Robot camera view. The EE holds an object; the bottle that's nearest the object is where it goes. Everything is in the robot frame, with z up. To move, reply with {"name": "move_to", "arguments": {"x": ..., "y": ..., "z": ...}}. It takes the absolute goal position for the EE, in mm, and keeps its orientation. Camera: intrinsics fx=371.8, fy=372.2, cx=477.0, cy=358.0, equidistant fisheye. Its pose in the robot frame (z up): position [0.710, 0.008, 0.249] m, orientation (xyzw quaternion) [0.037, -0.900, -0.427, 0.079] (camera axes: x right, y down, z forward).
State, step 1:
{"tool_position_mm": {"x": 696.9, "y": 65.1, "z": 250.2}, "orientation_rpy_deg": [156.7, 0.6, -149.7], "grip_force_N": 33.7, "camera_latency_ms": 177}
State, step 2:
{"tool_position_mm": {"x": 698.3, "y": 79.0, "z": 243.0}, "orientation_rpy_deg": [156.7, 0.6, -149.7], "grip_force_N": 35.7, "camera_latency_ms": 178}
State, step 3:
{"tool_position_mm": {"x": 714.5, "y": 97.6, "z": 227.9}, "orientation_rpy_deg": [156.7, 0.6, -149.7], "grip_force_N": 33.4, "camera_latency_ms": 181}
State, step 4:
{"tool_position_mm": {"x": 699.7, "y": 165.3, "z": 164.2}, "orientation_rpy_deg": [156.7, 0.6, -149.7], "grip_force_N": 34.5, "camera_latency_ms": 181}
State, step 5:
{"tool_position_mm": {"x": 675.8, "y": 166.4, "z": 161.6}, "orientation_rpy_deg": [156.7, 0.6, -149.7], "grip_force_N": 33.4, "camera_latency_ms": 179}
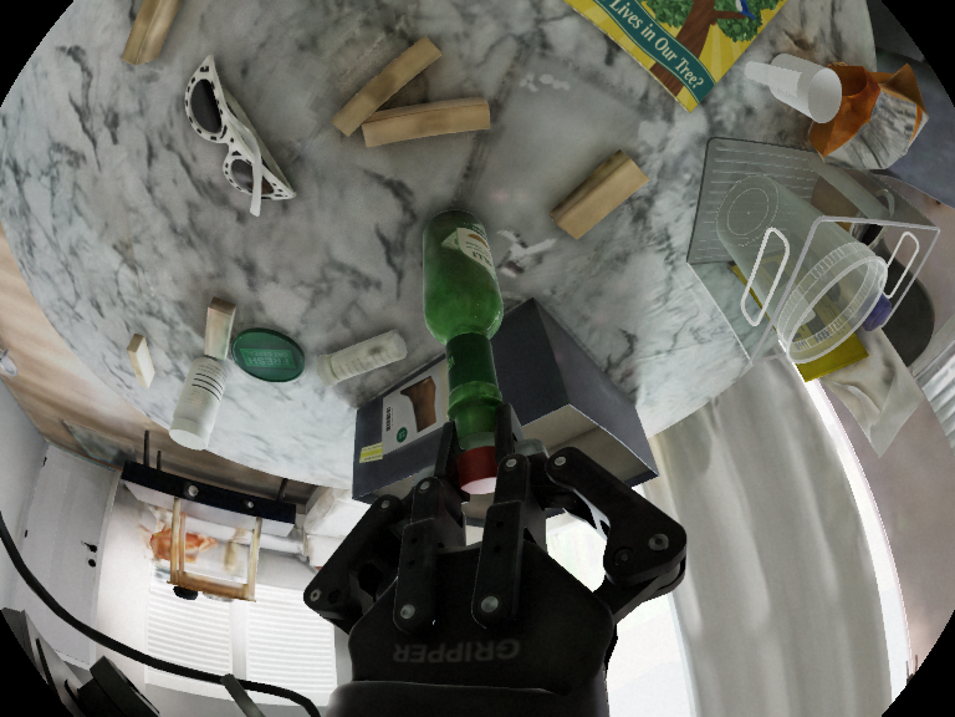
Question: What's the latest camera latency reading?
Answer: 179 ms
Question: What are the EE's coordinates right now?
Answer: {"x": 675.8, "y": 166.4, "z": 161.6}
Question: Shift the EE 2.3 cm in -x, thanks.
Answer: {"name": "move_to", "arguments": {"x": 652.8, "y": 166.4, "z": 161.6}}
